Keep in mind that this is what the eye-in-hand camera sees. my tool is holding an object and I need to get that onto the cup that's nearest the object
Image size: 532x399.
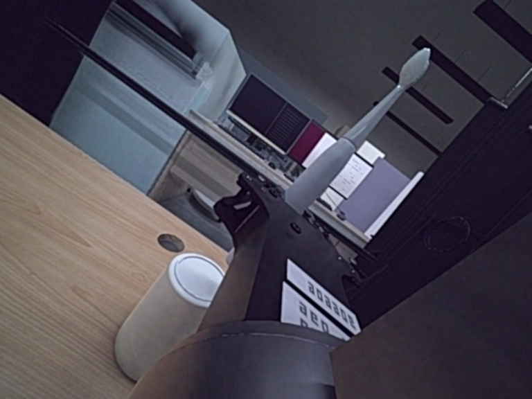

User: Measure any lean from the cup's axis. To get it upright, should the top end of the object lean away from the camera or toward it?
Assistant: toward
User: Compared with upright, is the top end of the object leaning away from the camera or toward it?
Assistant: away
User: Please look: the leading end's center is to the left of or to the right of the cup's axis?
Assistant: Right
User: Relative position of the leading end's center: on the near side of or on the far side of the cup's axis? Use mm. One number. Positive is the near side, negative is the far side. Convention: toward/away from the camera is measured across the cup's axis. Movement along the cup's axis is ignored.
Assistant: 2
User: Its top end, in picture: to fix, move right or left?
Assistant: left
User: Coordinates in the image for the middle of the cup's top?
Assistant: [202, 276]
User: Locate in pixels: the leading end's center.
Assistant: [235, 265]
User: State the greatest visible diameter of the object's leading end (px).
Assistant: 26
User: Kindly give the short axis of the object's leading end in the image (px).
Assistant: 13
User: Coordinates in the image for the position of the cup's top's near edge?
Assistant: [184, 297]
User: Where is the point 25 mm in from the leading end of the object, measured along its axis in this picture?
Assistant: [253, 246]
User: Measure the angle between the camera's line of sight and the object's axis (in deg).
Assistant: 62.2
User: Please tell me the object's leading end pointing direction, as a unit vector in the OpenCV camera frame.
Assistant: [-0.66, 0.73, 0.16]
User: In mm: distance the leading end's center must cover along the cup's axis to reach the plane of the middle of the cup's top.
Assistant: 32 mm
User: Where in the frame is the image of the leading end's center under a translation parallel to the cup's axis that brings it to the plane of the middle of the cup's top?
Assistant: [216, 289]
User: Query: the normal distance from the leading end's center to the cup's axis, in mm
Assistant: 18
